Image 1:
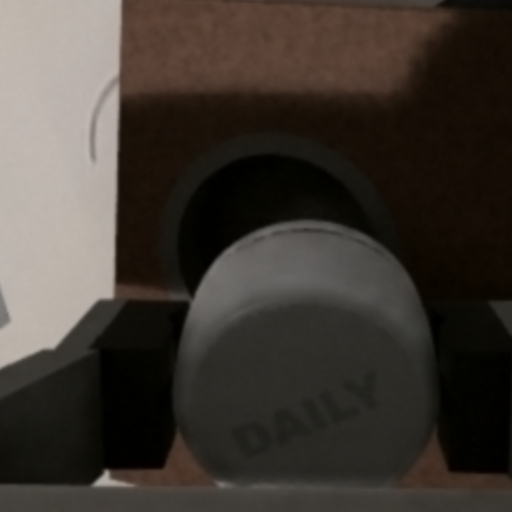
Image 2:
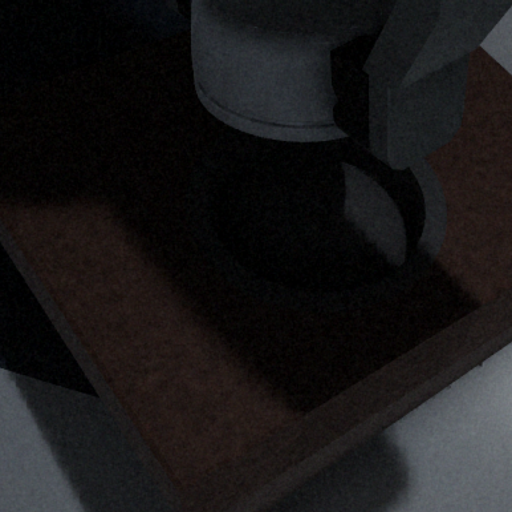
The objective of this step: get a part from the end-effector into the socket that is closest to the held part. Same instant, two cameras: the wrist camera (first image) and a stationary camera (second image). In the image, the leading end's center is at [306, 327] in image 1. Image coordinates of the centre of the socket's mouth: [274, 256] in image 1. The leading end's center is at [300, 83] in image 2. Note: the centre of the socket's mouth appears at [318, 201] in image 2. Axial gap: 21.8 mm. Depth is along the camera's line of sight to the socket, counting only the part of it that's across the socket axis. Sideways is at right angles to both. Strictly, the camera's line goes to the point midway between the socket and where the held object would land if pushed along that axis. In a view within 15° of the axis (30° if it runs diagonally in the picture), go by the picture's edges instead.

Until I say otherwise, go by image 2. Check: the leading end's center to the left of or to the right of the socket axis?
Left
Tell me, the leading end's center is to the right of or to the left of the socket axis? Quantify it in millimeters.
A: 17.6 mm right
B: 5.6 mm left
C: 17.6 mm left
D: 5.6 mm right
B
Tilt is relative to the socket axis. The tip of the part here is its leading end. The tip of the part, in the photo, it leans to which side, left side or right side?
right
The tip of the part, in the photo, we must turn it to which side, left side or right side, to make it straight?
left
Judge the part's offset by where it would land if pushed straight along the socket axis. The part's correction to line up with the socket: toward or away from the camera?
Toward
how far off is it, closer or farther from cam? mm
farther, 10.7 mm
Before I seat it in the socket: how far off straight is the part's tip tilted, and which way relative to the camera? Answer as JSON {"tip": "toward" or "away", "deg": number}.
{"tip": "toward", "deg": 11}
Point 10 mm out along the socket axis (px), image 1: [261, 275]
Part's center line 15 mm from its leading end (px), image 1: [306, 390]
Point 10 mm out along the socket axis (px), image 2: [321, 169]
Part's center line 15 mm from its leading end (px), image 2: [300, 9]
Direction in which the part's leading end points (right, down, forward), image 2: [-0.07, 0.69, 0.72]
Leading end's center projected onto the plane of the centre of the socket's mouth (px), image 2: [295, 160]
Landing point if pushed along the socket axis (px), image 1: [326, 274]
